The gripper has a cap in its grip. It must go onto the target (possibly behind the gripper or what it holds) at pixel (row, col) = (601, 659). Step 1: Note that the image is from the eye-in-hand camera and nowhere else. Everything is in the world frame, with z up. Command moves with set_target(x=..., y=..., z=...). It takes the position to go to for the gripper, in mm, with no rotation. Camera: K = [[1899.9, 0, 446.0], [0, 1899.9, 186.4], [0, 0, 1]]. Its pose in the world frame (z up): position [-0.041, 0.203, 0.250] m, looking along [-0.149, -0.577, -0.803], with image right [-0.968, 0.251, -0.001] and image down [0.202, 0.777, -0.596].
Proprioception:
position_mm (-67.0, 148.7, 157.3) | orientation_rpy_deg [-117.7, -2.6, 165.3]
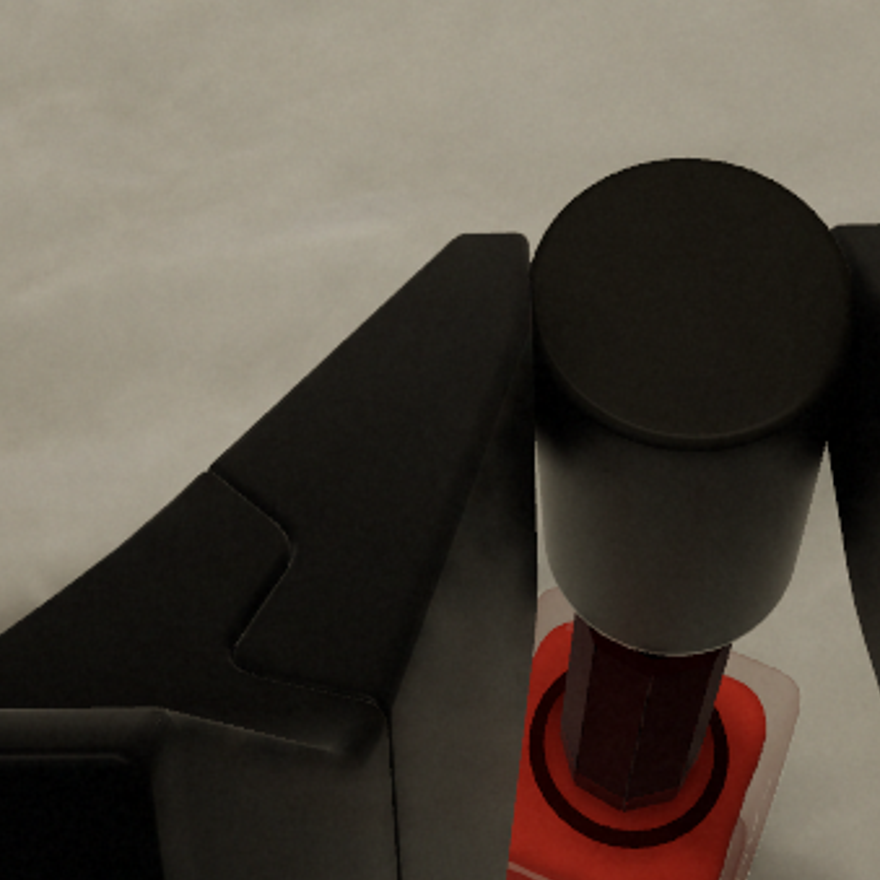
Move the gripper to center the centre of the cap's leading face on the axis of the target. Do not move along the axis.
set_target(x=-70.1, y=143.6, z=157.3)
